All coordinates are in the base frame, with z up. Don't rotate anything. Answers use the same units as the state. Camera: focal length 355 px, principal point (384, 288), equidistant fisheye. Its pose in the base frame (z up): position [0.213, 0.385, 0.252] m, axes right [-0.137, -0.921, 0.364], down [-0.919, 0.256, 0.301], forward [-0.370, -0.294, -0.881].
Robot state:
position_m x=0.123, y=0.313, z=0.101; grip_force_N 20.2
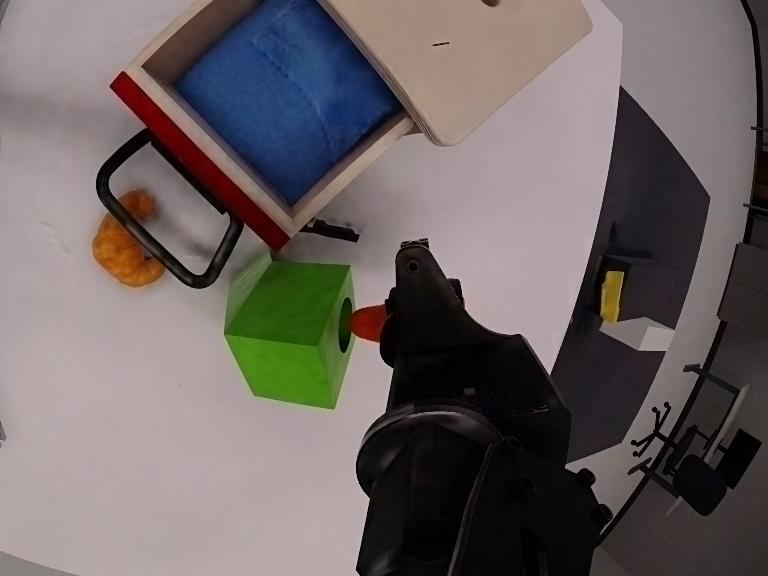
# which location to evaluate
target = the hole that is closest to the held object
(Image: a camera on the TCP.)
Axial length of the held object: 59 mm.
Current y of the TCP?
0.313
